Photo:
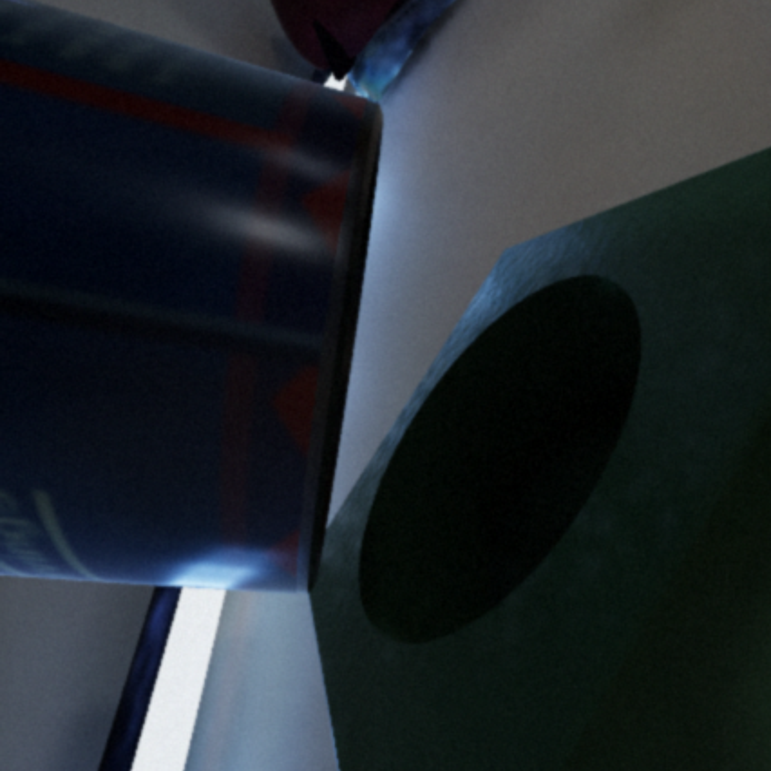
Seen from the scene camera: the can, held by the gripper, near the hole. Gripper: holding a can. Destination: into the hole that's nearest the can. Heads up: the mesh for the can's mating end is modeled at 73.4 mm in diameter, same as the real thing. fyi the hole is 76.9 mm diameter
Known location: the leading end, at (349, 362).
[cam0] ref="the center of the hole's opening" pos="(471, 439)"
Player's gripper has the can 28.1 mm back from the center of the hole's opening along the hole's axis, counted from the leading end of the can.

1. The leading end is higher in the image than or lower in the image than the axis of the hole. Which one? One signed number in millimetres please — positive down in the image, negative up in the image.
0.4
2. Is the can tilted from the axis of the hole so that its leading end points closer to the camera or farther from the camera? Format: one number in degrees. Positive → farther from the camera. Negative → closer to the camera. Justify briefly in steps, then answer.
If it were straight, the can would be seen about 82° from end-on
It's seen about 91° from end-on
Its tail end leans 91 - 82 = 9° farther from the camera, so its leading end points closer to the camera
Answer: -9
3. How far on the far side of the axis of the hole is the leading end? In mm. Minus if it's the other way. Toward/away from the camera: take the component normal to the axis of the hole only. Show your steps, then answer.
Leading end at (349, 362), hole at (471, 439)
Gap along the axis ≈ 28.1 mm
Pushed straight in, it lands at (477, 446)
Its miss has a component of 8.7 px closer to the camera
Scale that way ≈ 2.23 px/mm
Offset = 8.7 / 2.23 = 3.9 mm
Answer: -3.9
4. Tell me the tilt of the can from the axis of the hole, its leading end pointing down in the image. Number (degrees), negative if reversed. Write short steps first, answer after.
Leading end at (349, 362)
30 mm back along its center line: (148, 327)
If it were straight, that would be at (167, 242)
The difference has a component of 84.7 px down in the image
At about 6.84 px/mm, that's 84.7 / 6.84 = 12.4 mm
Its tail end leans asin(12.4 / 30) = 24° that way, so its leading end points up in the image
Answer: -24
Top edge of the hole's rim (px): (579, 275)
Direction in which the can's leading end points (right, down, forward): [0.96, 0.14, 0.22]
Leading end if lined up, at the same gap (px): (347, 358)
